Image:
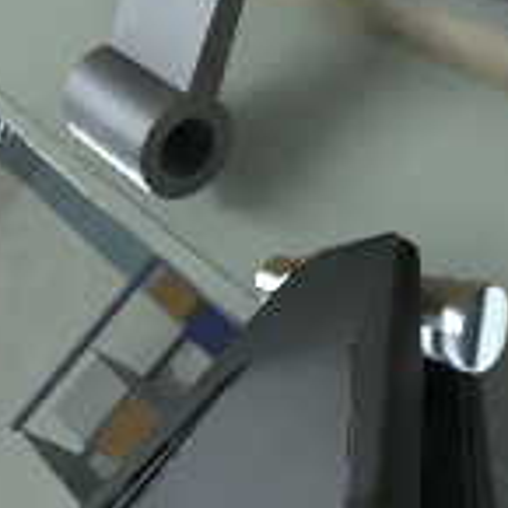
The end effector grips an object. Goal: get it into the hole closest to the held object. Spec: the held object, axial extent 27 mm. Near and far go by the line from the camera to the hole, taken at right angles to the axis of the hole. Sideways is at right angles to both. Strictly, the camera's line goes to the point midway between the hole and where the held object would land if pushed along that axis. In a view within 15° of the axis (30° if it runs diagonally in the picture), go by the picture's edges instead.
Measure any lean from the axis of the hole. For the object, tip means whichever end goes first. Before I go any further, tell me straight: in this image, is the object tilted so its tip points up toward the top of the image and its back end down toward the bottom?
No
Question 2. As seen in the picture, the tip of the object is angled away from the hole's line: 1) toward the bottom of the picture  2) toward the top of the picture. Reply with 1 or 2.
1
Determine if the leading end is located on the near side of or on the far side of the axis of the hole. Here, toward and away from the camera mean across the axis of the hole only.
near side
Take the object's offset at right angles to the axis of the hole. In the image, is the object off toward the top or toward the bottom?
Bottom
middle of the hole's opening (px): [188, 148]
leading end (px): [273, 283]
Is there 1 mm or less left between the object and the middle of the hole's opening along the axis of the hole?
no
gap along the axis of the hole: 0.027 m
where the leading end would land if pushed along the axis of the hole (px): [137, 180]
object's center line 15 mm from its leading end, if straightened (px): [369, 352]
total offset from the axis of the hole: 0.008 m
